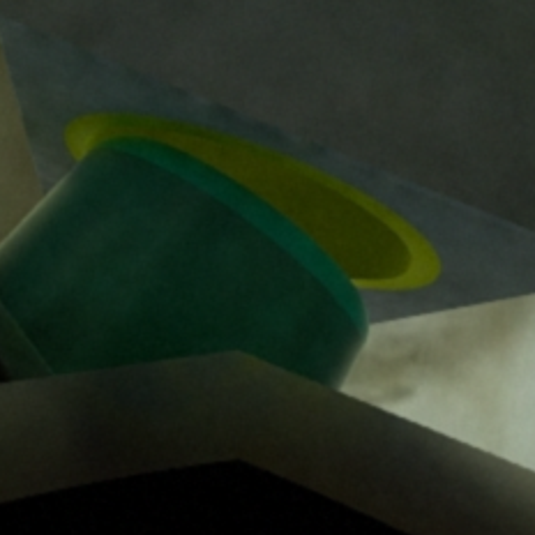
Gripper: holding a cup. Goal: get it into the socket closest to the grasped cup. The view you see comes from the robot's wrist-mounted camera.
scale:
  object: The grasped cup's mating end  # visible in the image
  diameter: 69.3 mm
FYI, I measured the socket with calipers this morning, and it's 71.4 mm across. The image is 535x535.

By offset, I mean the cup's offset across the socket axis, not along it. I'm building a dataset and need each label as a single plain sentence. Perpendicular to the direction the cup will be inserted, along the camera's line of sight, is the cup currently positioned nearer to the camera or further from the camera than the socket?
It is positioned nearer to the camera.
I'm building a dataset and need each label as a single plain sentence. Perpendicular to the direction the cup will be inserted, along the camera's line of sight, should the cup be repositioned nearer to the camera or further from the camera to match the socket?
It should be repositioned further from the camera.
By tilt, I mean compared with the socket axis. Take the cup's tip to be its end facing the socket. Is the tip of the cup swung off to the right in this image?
Yes.
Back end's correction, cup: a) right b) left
a
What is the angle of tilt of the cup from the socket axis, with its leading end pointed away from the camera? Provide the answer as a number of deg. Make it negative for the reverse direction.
2
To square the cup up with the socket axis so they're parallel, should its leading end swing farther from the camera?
No
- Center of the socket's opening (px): (238, 210)
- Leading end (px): (228, 234)
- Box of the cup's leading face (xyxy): [103, 130, 373, 333]
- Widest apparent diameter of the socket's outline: 347 px
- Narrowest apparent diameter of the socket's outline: 95 px
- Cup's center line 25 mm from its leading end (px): (154, 336)
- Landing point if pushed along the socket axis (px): (241, 201)
